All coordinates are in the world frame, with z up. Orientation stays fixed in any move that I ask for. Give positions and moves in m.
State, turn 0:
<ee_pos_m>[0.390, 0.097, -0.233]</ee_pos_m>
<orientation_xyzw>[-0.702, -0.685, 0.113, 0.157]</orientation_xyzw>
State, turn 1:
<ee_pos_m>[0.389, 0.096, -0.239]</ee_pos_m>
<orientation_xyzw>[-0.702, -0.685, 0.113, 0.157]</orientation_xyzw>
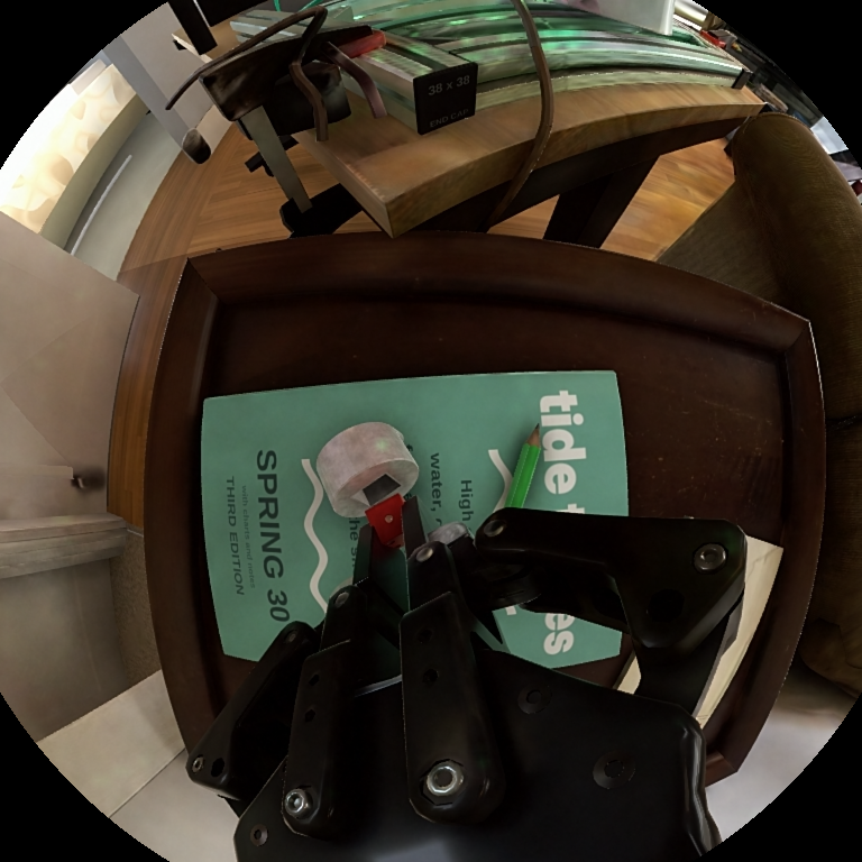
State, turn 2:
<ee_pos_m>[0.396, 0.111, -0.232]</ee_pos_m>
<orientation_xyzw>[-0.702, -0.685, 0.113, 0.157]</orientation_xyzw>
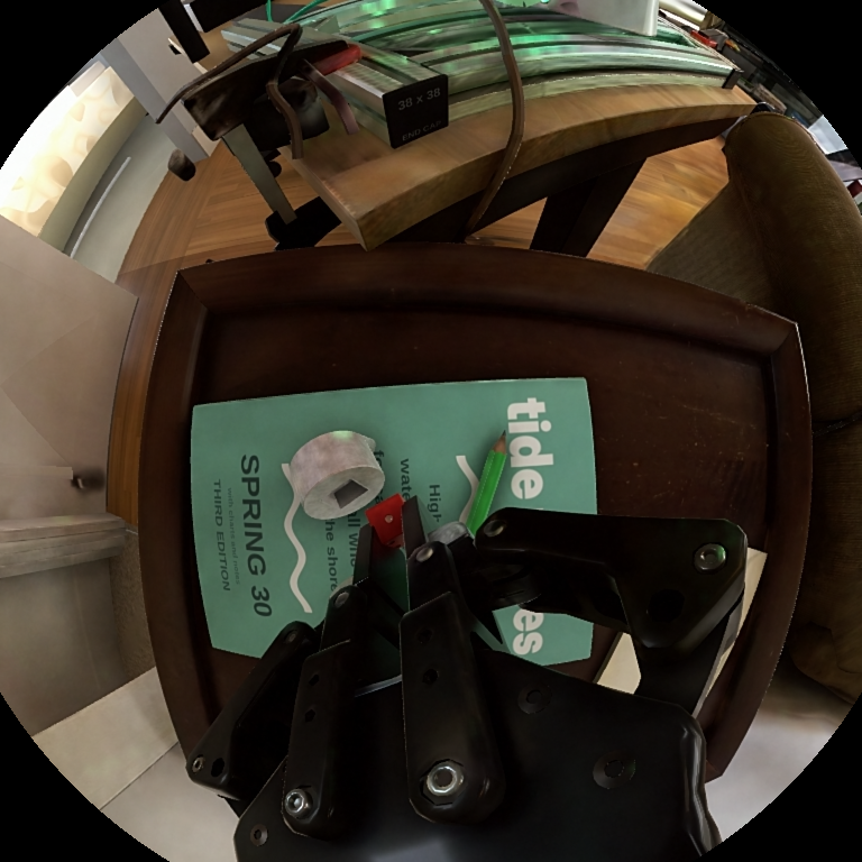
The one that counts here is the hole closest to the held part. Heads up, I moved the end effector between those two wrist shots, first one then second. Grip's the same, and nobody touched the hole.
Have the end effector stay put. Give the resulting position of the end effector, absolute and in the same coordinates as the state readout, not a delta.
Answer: [0.396, 0.111, -0.232]

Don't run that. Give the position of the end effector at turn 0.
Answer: [0.390, 0.097, -0.233]

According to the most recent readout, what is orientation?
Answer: [-0.702, -0.685, 0.113, 0.157]
